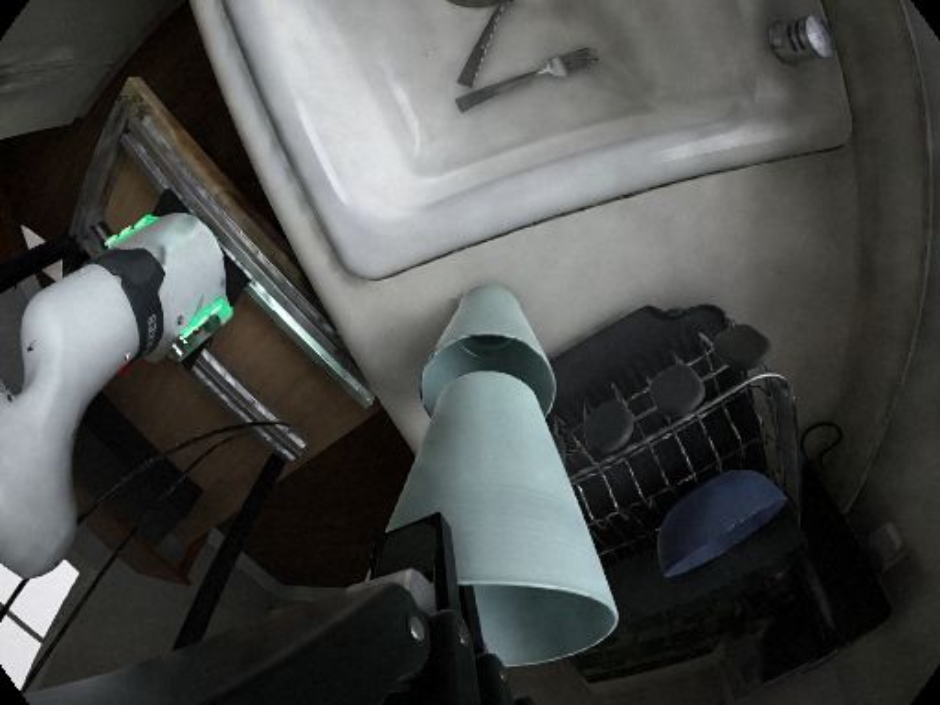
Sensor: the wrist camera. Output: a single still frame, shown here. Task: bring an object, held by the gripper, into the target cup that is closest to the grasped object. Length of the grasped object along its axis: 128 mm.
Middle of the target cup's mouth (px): [487, 393]
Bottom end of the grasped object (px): [487, 411]
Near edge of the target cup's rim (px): [489, 334]
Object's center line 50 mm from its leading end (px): [486, 477]
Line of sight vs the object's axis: 38°
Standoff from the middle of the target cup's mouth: 31 mm
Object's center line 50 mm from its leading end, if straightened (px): [485, 478]
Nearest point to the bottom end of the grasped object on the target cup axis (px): [486, 425]
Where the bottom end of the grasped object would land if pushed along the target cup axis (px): [488, 379]
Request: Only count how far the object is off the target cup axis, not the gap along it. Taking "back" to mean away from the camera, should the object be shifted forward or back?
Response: back
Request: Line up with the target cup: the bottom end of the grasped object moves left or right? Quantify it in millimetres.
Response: 0 mm
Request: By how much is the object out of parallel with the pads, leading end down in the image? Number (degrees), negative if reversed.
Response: -8
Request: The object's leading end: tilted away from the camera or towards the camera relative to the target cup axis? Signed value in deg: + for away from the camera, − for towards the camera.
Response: +1
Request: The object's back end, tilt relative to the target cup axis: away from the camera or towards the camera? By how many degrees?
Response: Towards, 1°
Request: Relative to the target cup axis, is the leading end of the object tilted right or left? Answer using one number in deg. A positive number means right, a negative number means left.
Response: -1
